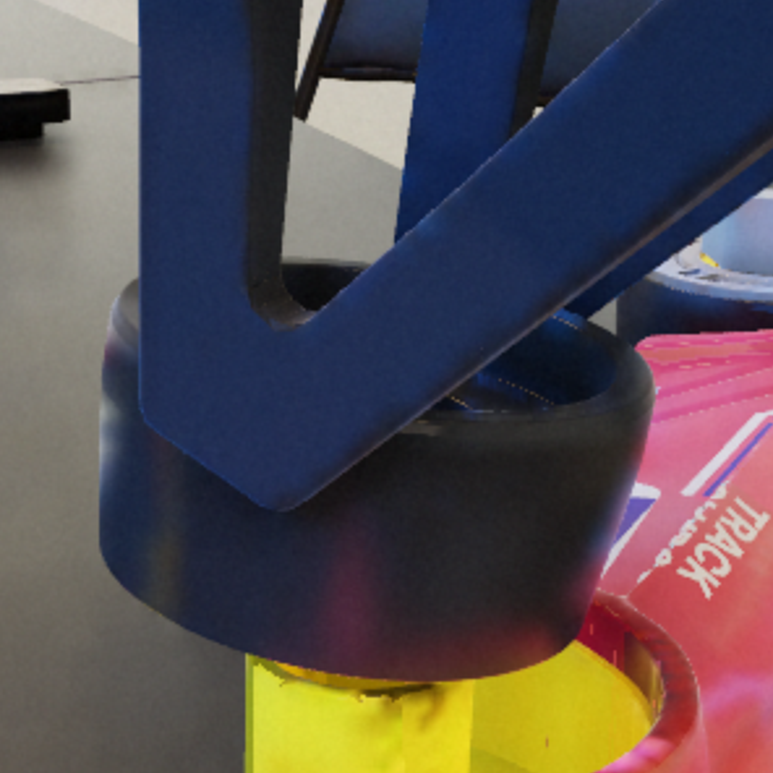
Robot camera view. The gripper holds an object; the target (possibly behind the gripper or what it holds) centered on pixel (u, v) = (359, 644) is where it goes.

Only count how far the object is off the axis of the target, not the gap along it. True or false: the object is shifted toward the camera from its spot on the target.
False

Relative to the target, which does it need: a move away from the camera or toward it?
toward

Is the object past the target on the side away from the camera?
Yes

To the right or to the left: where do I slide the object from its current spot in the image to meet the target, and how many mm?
To the right, 2.2 mm

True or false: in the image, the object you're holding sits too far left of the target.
True

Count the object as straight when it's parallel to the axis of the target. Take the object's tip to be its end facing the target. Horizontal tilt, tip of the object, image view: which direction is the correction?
Right
